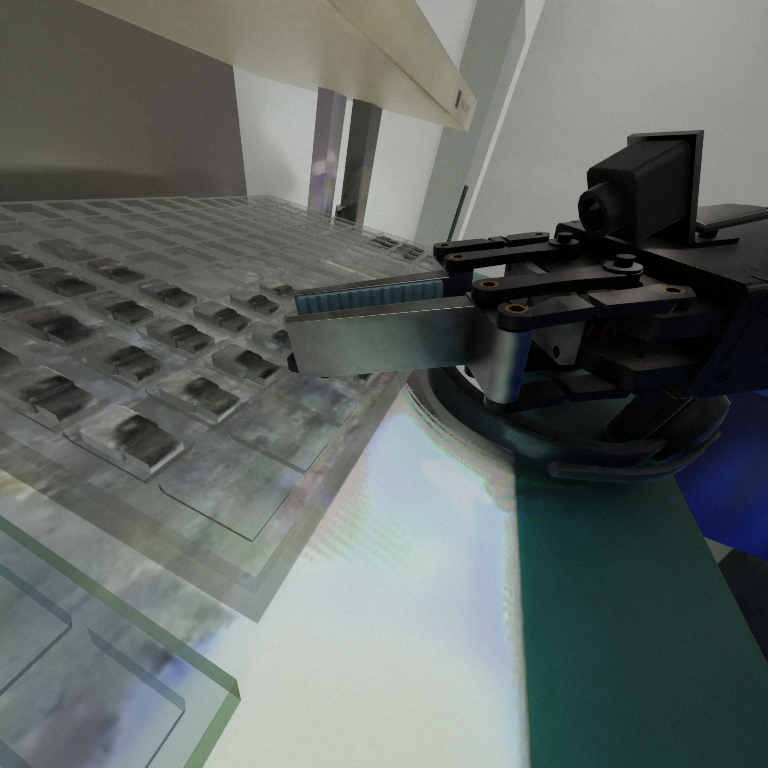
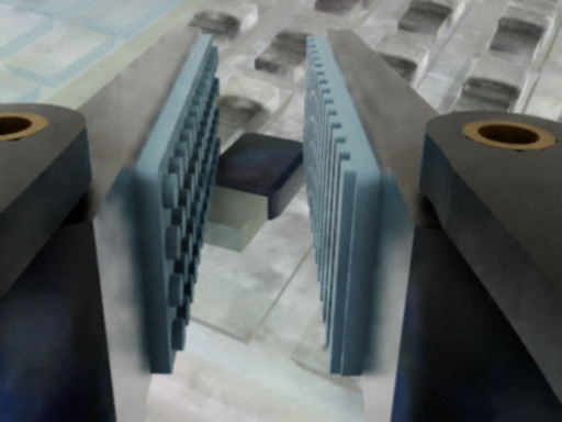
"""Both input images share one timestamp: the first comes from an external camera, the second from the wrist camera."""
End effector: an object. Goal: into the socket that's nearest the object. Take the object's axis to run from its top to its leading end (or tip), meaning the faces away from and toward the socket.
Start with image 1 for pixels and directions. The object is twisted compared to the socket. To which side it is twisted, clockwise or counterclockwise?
Counterclockwise
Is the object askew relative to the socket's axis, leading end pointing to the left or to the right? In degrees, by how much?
right, 10.1°
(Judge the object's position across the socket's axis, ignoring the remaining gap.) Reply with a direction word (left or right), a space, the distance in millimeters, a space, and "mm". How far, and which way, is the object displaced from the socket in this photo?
right 2 mm
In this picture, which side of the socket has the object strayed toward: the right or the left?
It has strayed toward the right.
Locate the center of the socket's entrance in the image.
(318, 395)
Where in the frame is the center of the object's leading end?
(326, 370)
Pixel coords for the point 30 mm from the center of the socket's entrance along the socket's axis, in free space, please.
(326, 336)
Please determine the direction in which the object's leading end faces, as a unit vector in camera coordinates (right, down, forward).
[-0.05, 0.80, 0.60]
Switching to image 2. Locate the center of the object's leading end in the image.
(246, 205)
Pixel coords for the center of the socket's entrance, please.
(248, 253)
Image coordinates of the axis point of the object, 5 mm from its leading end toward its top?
(245, 181)
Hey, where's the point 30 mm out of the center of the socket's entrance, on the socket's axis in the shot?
(240, 124)
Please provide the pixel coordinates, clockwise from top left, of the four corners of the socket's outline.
(247, 185), (331, 214), (248, 339), (153, 298)
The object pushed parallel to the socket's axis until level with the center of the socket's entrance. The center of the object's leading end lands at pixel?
(249, 260)
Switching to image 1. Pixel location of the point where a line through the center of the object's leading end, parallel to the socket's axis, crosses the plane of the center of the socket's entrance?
(322, 395)
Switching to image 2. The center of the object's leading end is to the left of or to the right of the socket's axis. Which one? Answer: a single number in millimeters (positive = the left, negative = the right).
0
